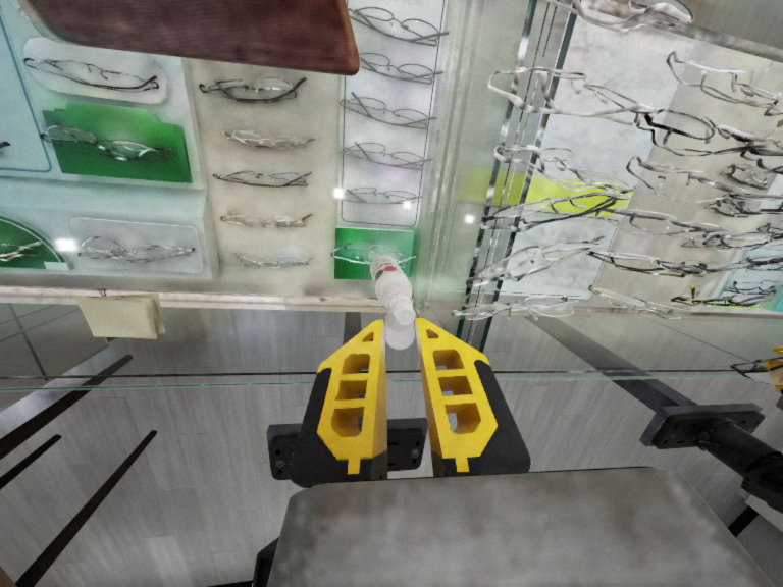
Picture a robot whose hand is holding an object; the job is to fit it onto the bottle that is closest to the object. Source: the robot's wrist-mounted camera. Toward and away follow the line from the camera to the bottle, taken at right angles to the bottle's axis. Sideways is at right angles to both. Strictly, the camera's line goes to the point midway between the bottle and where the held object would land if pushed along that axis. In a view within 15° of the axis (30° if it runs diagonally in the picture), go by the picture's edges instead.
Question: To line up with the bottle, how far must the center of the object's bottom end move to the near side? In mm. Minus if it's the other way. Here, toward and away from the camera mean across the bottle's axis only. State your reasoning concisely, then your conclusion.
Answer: Leading end at (399, 319), bottle at (406, 317)
Gap along the axis ≈ 5.7 mm
Pushed straight on, it lands at (397, 315)
Its miss has a component of 4.9 px to the near side
Scale that way ≈ 1.41 px/mm
Offset = 4.9 / 1.41 = 3.5 mm
Answer: -3.5
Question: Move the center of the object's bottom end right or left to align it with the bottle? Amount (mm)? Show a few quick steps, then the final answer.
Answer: Leading end at (399, 319), bottle at (406, 317)
Gap along the axis ≈ 5.7 mm
Pushed straight on, it lands at (397, 315)
Its miss has a component of 7.2 px left
Scale that way ≈ 1.6 px/mm
Offset = 7.2 / 1.6 = 4.5 mm
Answer: 4.5 mm right
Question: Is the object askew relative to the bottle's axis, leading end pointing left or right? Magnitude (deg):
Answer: 6 degrees right
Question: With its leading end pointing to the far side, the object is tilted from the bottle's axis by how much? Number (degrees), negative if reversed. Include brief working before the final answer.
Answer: Leading end at (399, 319)
20 mm back along its center line: (399, 332)
If it were straight, that would be at (405, 336)
The difference has a component of 5.5 px to the near side
At about 1.63 px/mm, that's 5.5 / 1.63 = 3.4 mm
Its back end leans asin(3.4 / 20) = 10° that way, so its leading end points to the far side
Answer: +10
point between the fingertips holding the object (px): (398, 322)
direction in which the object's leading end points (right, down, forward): [0.02, -0.25, 0.97]
